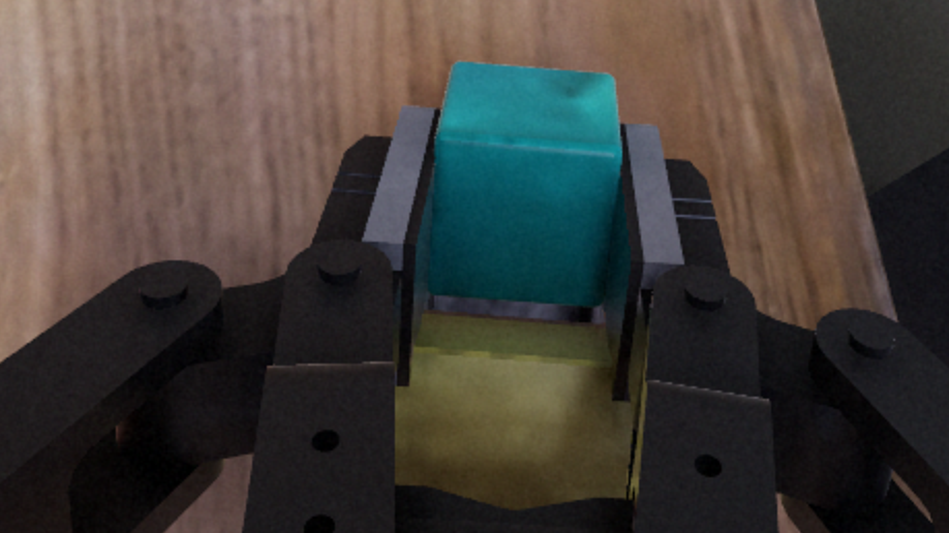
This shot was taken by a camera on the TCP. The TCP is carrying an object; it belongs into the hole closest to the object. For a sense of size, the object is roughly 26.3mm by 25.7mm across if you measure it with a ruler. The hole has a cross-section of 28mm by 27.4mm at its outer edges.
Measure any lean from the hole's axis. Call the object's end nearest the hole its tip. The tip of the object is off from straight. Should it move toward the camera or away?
toward
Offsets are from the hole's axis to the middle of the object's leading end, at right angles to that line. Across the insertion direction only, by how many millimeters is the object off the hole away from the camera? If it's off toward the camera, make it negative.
-2.8 mm
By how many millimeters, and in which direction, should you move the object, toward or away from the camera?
2.8 mm away from the camera
